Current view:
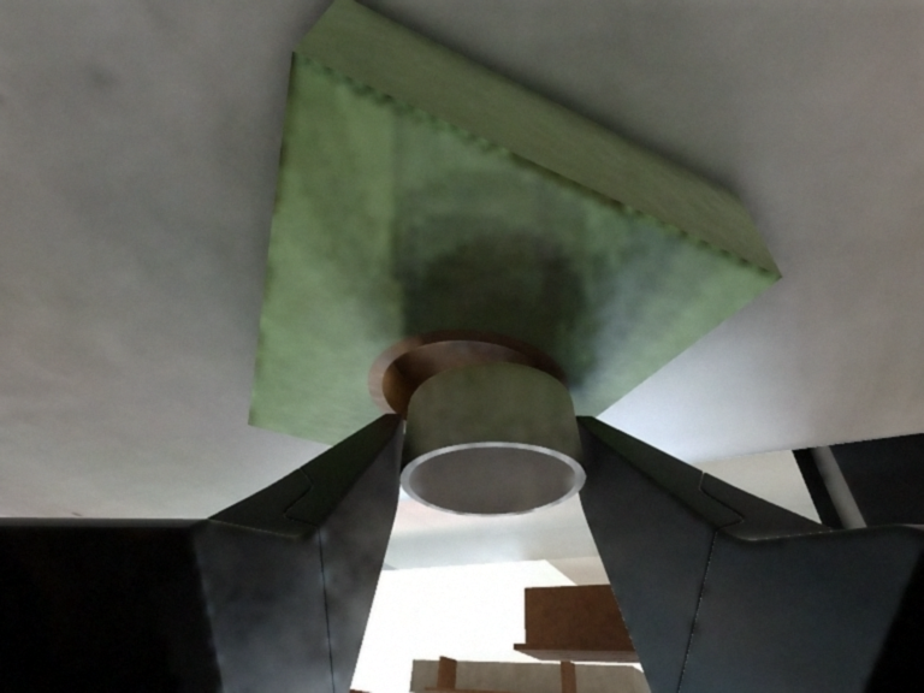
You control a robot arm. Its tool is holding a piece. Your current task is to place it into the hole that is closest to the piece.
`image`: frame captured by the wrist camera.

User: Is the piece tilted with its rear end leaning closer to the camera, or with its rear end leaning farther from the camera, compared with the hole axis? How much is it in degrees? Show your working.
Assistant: If it were straight, the piece would be seen about 58° from end-on
It's seen about 59° from end-on
Its rear end leans 59 - 58 = 1° farther from the camera, so its leading end points closer to the camera
So: Farther, 1°

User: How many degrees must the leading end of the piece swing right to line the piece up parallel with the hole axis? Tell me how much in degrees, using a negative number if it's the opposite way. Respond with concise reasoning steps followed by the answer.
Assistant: Leading end at (490, 405)
10 mm back along its center line: (491, 444)
If it were straight, that would be at (488, 444)
The difference has a component of 2.6 px right
At about 4.52 px/mm, that's 2.6 / 4.52 = 0.6 mm
Its rear end leans asin(0.6 / 10) = 3° that way, so its leading end points left
So: 3

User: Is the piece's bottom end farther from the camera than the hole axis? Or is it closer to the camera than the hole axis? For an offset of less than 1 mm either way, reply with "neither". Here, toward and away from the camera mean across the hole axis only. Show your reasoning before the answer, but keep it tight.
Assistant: Leading end at (490, 405), hole at (467, 397)
Gap along the axis ≈ 2.0 mm
Pushed straight in, it lands at (490, 398)
Its miss has a component of 0.4 px closer to the camera
Scale that way ≈ 2.31 px/mm
Offset = 0.4 / 2.31 = 0.2 mm
So: neither
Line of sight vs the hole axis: 57°
